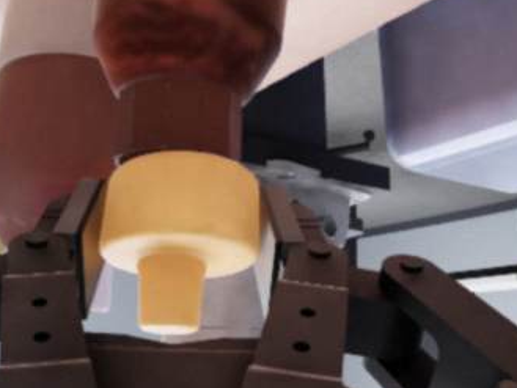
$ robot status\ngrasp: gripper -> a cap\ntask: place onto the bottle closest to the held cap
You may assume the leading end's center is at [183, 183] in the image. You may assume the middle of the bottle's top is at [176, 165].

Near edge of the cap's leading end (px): [185, 148]
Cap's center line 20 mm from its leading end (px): [181, 254]
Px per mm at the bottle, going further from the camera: 0.9
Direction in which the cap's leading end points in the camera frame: [0.01, -0.89, 0.46]
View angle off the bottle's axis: 75°
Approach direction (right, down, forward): [0.03, -0.96, 0.27]
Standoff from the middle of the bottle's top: 5.7 mm
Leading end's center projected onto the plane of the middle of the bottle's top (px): [184, 162]

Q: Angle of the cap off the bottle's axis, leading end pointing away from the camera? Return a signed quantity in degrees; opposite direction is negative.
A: 12

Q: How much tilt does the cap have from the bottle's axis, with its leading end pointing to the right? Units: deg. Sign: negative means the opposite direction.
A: 0
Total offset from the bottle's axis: 3.5 mm
